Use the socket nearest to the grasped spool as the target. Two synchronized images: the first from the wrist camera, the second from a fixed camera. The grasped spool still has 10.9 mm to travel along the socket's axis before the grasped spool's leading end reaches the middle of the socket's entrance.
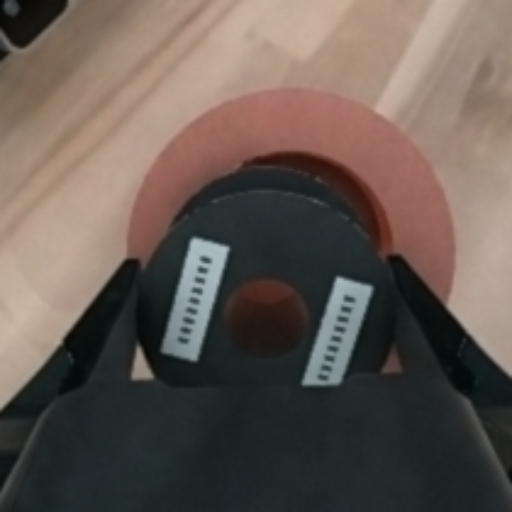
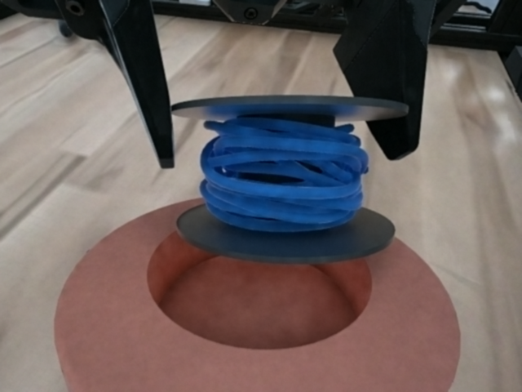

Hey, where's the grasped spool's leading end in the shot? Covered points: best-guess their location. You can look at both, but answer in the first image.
(266, 271)

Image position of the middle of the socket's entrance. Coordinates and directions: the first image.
(291, 253)

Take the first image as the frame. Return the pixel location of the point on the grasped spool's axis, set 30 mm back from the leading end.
(266, 309)

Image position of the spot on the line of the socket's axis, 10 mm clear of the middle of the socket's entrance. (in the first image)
(292, 257)

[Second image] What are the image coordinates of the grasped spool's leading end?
(282, 220)

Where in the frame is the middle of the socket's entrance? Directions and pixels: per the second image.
(260, 256)

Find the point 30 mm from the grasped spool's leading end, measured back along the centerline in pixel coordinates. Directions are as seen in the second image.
(284, 132)

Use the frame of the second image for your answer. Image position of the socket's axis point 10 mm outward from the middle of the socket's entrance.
(261, 230)

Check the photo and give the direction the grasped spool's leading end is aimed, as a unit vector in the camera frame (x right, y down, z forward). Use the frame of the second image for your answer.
[-0.01, 0.98, 0.20]

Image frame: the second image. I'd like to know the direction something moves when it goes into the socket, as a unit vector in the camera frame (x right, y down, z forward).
[-0.05, 0.92, 0.38]

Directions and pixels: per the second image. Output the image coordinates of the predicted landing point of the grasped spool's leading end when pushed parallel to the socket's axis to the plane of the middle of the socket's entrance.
(280, 247)

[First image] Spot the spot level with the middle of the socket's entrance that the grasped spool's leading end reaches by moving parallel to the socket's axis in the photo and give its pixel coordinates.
(266, 265)

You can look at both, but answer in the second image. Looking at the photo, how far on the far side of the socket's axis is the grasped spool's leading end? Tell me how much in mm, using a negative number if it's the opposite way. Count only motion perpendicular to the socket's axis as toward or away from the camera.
+6.9

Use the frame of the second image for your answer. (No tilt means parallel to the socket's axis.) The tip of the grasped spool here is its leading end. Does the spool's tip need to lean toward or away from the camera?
It needs to lean away from the camera.

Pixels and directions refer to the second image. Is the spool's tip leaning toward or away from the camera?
It's leaning toward the camera.

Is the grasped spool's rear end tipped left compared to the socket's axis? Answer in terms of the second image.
yes
